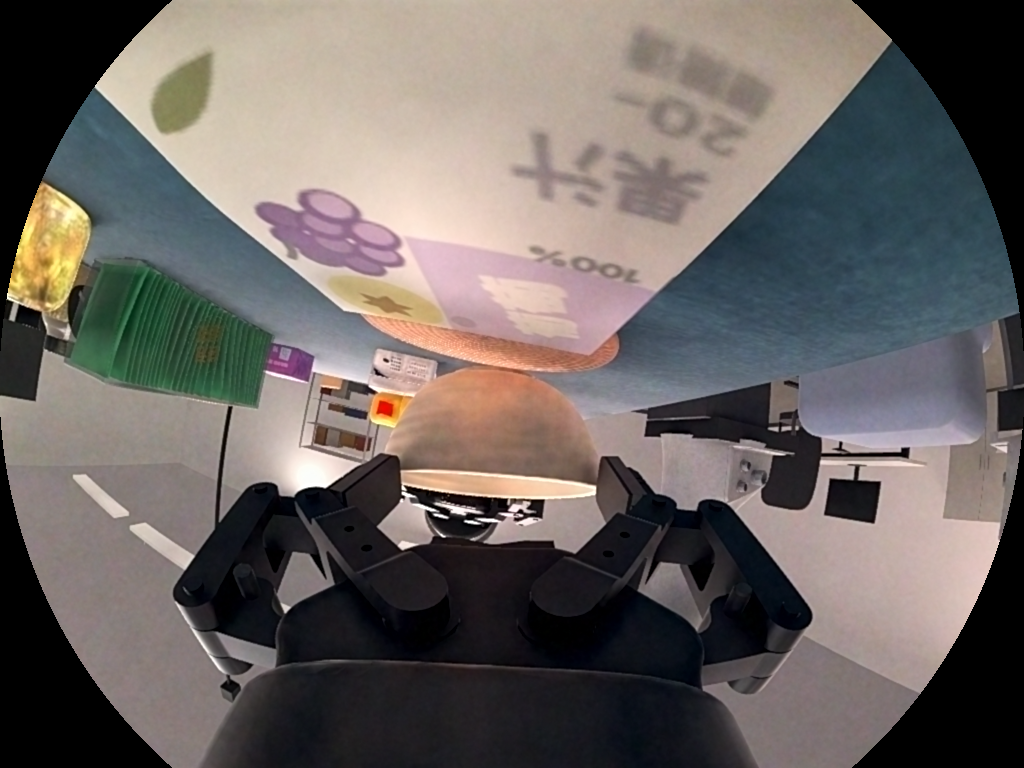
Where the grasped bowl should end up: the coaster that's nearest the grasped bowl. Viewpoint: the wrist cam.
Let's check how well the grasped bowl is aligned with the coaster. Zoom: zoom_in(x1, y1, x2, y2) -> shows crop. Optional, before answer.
zoom_in(260, 20, 840, 600)
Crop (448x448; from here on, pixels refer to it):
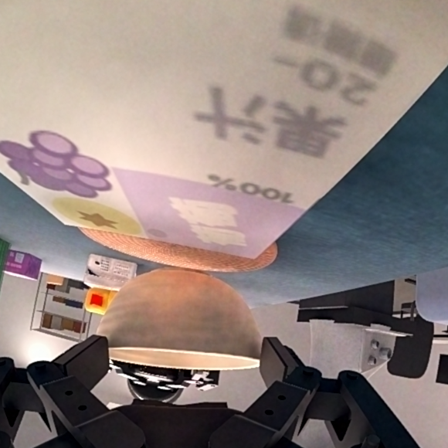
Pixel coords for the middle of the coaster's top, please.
x=171, y=246
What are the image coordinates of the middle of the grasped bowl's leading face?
x=181, y=282
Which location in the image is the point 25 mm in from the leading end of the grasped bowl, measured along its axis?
x=178, y=315
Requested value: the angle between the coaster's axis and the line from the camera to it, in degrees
75
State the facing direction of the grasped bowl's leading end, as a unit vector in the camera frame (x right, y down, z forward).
[0.07, -0.92, 0.39]
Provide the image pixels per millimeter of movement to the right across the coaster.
1.3
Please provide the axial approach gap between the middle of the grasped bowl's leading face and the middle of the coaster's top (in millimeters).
25.8
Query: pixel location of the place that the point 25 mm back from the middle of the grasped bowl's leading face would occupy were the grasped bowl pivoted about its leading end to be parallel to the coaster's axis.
x=175, y=316
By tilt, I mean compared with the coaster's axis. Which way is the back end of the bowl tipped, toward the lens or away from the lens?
Toward the lens
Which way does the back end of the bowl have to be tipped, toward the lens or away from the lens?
Away from the lens
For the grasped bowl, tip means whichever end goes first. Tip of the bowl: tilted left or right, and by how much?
Left by 5°
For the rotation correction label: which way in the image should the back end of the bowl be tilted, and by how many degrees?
Left, 5°
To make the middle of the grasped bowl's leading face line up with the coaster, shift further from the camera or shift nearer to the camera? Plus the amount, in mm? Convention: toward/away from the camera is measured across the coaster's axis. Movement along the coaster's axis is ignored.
Unclear from this view: somewhere between 1.0 mm nearer and 12.0 mm further. A closer look or another angle would help.
